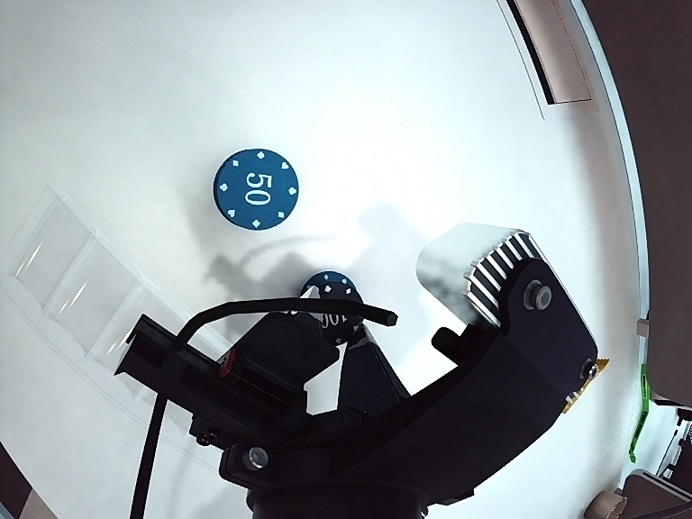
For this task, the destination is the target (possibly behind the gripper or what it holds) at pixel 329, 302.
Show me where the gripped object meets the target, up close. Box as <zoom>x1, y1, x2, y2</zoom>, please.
<zoom>260, 200, 410, 350</zoom>
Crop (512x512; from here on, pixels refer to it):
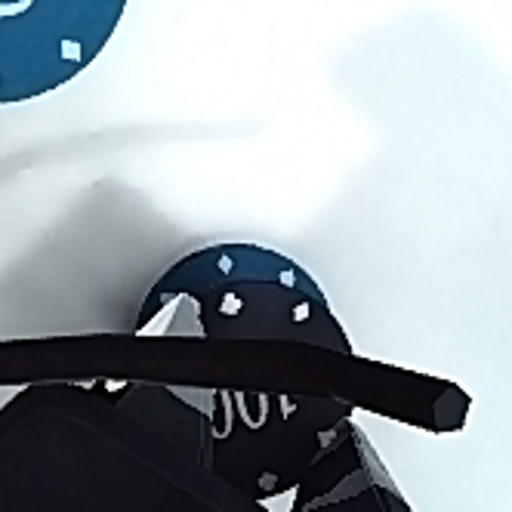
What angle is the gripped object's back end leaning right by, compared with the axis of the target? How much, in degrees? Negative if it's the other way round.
3
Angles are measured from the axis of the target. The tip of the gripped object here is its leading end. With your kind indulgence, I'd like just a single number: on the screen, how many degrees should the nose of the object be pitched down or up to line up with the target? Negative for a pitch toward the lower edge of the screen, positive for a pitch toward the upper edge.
-4°
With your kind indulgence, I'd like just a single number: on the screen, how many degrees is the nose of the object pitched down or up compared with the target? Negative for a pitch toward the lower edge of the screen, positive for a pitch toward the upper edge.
+4°
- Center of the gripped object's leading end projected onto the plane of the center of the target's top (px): (211, 361)
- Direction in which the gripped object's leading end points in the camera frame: [-0.34, -0.16, 0.93]
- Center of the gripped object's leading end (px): (244, 390)
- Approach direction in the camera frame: [-0.30, -0.09, 0.95]
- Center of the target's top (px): (238, 349)
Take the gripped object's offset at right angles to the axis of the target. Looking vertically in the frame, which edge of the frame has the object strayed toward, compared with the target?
The bottom edge
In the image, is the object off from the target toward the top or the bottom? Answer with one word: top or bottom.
bottom
